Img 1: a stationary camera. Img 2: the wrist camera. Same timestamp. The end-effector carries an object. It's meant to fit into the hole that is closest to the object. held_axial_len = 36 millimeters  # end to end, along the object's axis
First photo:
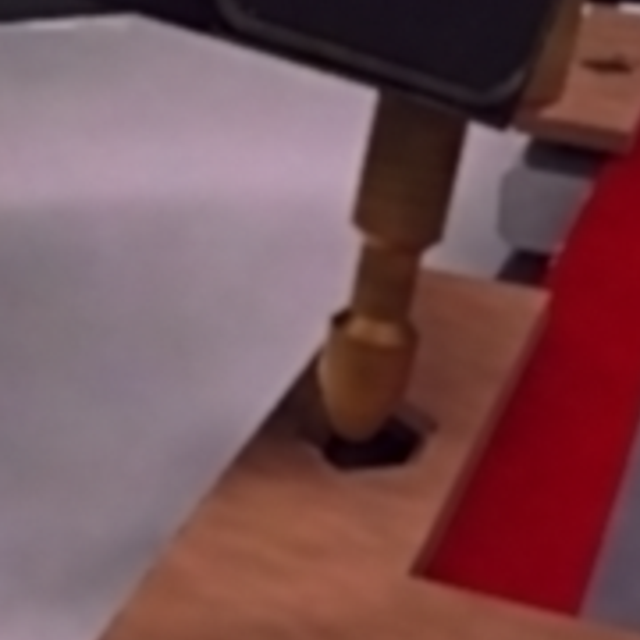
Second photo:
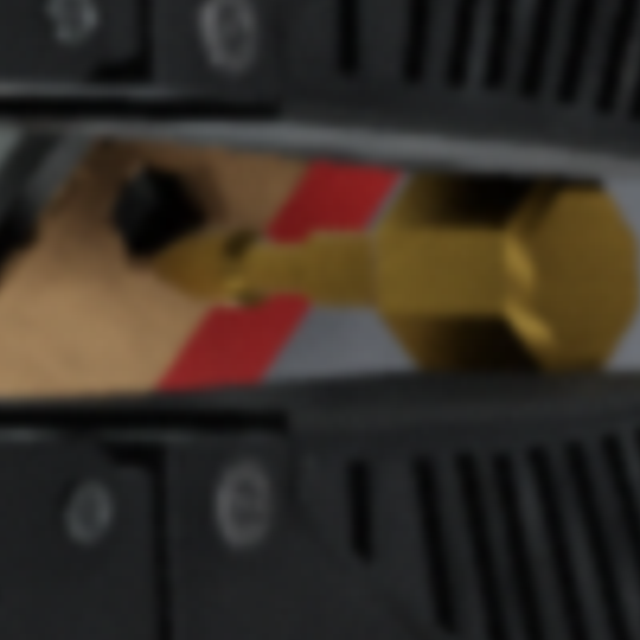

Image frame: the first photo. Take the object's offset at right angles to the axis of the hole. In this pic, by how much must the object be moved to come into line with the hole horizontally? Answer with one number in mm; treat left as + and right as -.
-1 mm

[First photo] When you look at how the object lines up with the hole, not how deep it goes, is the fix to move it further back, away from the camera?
Yes

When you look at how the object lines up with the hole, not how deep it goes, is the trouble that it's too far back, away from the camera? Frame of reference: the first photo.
No

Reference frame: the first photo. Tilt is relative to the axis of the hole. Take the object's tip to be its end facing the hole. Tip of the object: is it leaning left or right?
Left.

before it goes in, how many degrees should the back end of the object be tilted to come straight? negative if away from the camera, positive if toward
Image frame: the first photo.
+13.7°

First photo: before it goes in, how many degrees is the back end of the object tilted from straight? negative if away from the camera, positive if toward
-13.7°

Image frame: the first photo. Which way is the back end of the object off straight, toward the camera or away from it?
Away from the camera, by 13.7°.
